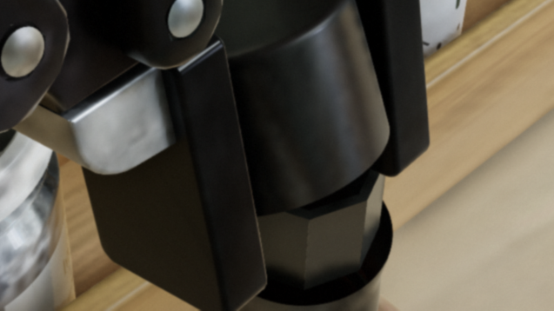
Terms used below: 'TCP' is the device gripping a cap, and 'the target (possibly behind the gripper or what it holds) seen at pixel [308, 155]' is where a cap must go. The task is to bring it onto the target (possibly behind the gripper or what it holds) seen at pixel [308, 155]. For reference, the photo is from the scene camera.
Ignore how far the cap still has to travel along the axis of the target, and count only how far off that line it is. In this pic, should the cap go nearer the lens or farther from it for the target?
Farther
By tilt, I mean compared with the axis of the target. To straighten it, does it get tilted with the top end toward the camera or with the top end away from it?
Top toward
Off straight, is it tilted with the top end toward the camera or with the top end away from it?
Top away
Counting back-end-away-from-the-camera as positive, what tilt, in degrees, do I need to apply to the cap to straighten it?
-20 degrees
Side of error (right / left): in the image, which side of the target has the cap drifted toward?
Left
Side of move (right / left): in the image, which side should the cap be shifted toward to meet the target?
Right
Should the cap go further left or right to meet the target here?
right
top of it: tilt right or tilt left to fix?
right
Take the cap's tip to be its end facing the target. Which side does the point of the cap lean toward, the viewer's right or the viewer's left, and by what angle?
The viewer's right, 20°
